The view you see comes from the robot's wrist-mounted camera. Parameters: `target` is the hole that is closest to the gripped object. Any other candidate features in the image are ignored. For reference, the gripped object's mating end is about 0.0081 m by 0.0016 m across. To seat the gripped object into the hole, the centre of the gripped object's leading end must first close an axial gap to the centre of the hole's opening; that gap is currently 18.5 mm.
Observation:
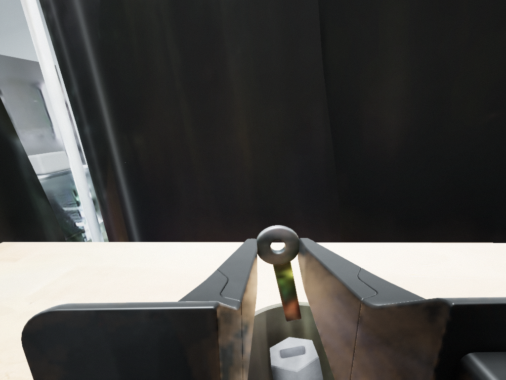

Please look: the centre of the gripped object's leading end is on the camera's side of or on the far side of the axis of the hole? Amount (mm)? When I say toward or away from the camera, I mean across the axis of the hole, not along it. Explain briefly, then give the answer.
Leading end at (293, 320), hole at (292, 351)
Gap along the axis ≈ 18.5 mm
Pushed straight in, it lands at (301, 356)
Its miss has a component of 5.9 px towards the camera
Scale that way ≈ 1.28 px/mm
Offset = 5.9 / 1.28 = 4.6 mm
Answer: 4.6 mm to the camera's side
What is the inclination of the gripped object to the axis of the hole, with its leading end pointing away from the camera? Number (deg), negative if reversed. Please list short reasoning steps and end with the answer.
If it were straight, the gripped object would be seen about 63° from end-on
It's seen about 40° from end-on
Its back end leans 63 - 40 = 23° towards the camera, so its leading end points away from the camera
Answer: 23
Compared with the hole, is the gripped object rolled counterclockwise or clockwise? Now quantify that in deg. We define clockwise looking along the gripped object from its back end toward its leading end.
3 degrees clockwise
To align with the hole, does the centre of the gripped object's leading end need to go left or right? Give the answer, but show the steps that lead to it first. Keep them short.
Leading end at (293, 320), hole at (292, 351)
Gap along the axis ≈ 18.5 mm
Pushed straight in, it lands at (301, 356)
Its miss has a component of 7.4 px right
Scale that way ≈ 1.94 px/mm
Offset = 7.4 / 1.94 = 3.8 mm
Answer: left
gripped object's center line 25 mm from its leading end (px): (285, 282)
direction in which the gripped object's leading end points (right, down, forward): [0.22, 0.91, 0.36]
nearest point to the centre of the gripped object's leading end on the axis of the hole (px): (285, 316)
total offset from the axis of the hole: 6.0 mm
